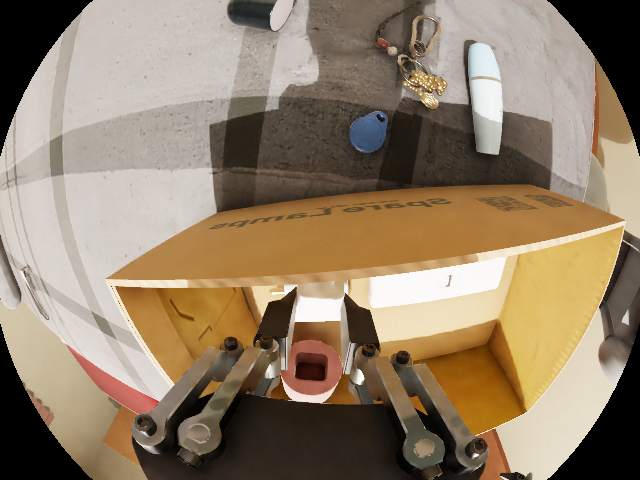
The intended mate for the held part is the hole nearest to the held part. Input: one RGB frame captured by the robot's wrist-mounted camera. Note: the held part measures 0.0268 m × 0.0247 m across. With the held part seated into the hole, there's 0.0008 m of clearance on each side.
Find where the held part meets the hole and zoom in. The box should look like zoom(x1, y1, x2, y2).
zoom(210, 260, 380, 430)
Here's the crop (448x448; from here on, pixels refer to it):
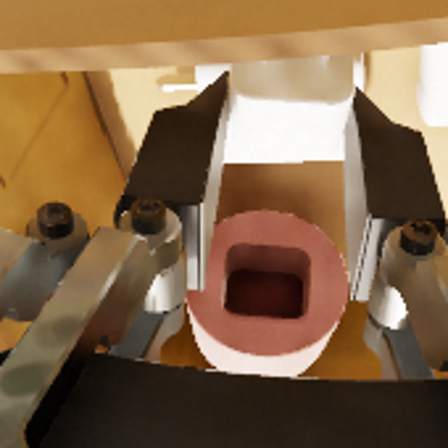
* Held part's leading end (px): (287,114)
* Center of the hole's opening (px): (266,280)
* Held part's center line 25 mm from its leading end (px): (292,60)
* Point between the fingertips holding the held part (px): (289,86)
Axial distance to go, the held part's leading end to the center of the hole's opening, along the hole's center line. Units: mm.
Hard to tell at this size: about 57 to 78 mm. A closer look would settle it.
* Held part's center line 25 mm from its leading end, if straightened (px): (295,49)
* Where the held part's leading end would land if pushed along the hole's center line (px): (272,228)
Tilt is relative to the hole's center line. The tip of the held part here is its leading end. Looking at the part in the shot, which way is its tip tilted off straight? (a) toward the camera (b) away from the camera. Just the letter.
b
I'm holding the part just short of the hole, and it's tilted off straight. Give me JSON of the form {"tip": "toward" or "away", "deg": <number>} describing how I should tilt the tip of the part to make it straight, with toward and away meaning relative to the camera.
{"tip": "toward", "deg": 7}
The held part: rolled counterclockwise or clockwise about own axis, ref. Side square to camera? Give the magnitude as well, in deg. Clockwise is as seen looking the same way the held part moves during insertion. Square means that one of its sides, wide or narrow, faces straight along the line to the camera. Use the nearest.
Counterclockwise, 2 degrees
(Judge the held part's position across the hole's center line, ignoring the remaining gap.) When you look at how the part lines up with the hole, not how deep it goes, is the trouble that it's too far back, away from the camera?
Yes
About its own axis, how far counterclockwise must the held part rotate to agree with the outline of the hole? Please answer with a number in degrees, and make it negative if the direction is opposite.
-1
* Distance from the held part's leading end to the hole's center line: 19.7 mm
